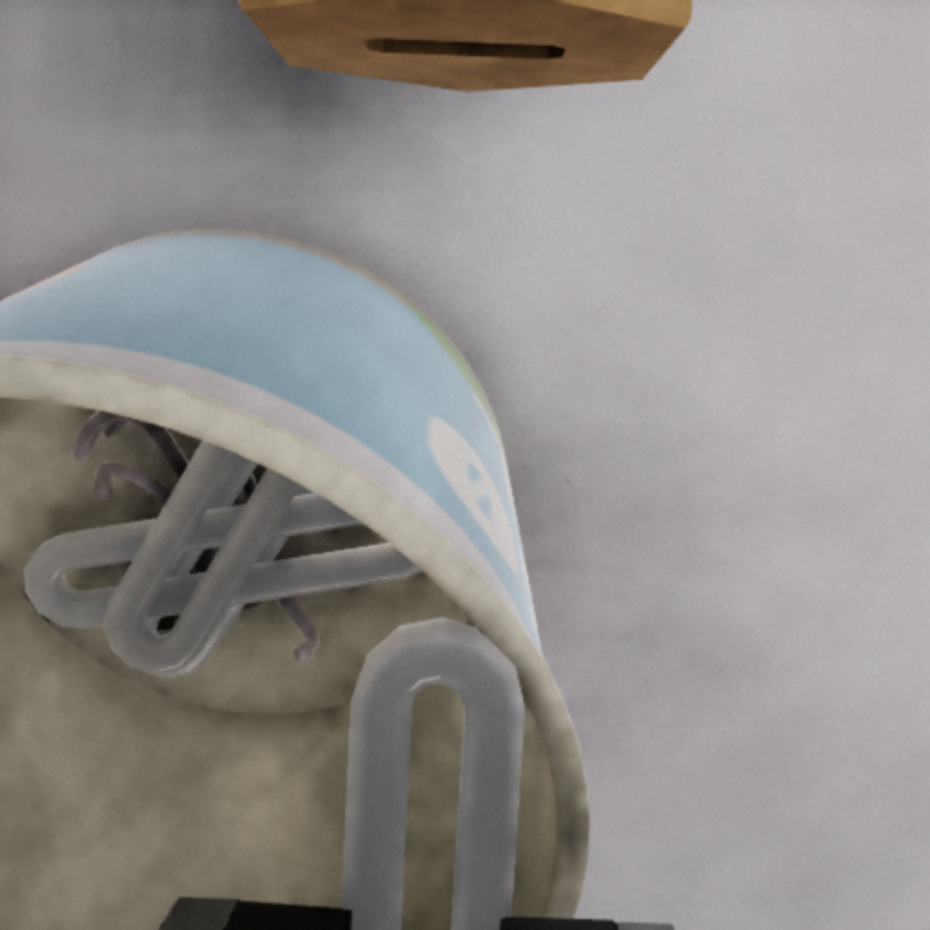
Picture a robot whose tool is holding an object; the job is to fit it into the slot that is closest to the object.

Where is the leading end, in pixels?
(442, 620)
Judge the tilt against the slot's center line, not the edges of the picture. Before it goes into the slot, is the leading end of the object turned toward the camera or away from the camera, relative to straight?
away
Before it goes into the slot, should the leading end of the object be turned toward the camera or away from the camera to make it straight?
toward
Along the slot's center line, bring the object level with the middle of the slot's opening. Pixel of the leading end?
(464, 42)
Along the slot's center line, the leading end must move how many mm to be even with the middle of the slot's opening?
44 mm
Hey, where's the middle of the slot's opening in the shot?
(465, 49)
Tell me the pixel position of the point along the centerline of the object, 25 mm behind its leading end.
(426, 912)
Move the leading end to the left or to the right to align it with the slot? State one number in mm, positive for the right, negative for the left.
0
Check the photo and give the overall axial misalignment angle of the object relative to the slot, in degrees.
5 deg
